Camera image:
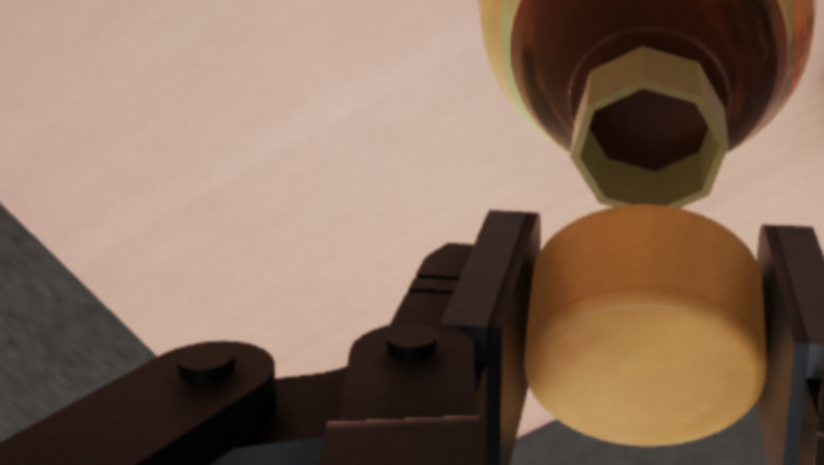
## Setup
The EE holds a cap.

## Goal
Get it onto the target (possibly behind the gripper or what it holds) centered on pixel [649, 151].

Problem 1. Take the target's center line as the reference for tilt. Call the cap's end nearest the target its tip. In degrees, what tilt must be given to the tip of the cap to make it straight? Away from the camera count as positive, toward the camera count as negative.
+13°
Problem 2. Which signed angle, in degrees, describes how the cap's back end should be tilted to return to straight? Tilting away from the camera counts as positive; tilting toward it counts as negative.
-13°
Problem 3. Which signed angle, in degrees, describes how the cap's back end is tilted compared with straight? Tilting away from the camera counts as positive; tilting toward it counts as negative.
+13°
